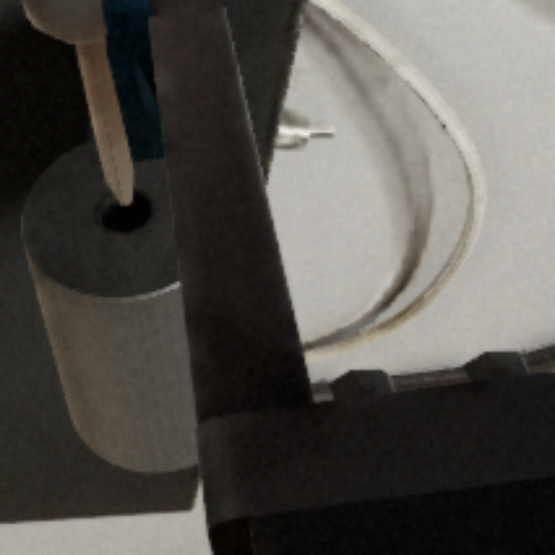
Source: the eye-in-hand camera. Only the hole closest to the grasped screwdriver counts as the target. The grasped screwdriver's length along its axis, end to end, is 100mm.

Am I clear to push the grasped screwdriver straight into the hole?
No. Shift the grasped screwdriver 2.3 mm away from the camera. Then slide it straight in.

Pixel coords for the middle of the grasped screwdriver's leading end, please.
(125, 202)

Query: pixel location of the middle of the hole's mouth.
(124, 210)

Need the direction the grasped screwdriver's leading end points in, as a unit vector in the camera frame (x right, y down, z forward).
[0.13, 0.71, 0.69]

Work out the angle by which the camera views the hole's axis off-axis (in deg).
39°

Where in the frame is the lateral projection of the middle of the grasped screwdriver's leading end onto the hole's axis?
(120, 189)

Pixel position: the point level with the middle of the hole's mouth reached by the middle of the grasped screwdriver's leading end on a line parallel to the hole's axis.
(129, 223)
